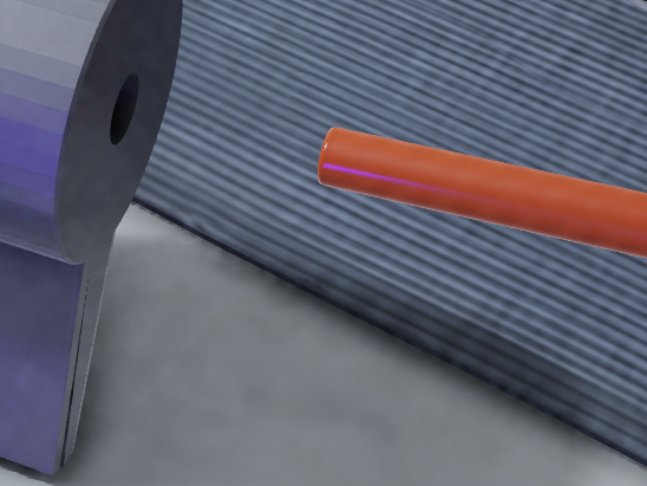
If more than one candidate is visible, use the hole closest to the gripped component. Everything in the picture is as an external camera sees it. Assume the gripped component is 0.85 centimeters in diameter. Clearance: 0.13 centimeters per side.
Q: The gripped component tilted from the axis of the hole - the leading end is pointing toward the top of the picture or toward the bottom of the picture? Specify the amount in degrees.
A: 3.8° down
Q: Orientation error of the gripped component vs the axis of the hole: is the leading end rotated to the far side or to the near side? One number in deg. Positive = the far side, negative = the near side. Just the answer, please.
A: 6.6
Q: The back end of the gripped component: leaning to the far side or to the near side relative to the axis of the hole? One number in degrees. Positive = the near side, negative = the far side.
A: 6.6
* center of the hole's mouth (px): (124, 108)
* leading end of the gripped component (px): (327, 155)
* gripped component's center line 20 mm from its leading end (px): (464, 185)
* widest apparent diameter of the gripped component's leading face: 59 px
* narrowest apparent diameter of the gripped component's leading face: 15 px
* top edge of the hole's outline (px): (135, 72)
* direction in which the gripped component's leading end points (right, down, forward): [-0.91, -0.23, 0.36]
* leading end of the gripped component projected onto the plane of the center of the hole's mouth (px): (124, 96)
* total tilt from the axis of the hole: 7.6°
